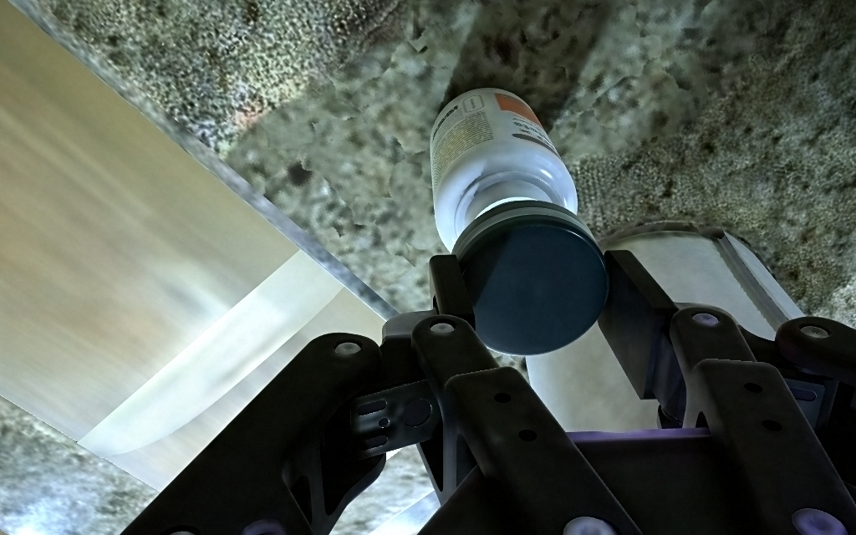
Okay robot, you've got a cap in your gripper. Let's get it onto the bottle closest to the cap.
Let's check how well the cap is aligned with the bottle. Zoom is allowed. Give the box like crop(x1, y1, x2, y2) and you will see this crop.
crop(330, 60, 680, 410)
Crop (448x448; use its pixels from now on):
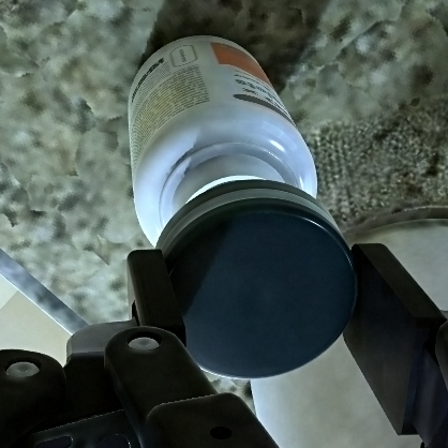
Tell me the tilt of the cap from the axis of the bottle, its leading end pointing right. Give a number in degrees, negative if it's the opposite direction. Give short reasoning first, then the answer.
Leading end at [247, 267]
10 mm back along its center line: [254, 291]
If it were straight, that would be at [254, 291]
The difference has a component of 0.1 px right
At about 5.08 px/mm, that's 0.1 / 5.08 = 0.0 mm
Its tail end leans asin(0.0 / 10) = 0° that way
Answer: 0
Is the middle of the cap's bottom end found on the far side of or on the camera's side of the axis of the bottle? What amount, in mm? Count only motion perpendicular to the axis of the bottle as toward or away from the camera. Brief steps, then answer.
Leading end at [247, 267], bottle at [237, 233]
Gap along the axis ≈ 34.3 mm
Pushed straight on, it lands at [226, 199]
Its miss has a component of 36.2 px towards the camera
Scale that way ≈ 3.6 px/mm
Offset = 36.2 / 3.6 = 10.1 mm
Answer: 10.1 mm to the camera's side
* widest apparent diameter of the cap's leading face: 194 px
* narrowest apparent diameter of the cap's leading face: 165 px
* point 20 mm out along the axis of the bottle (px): [249, 272]
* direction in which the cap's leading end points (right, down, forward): [-0.02, -0.48, 0.88]
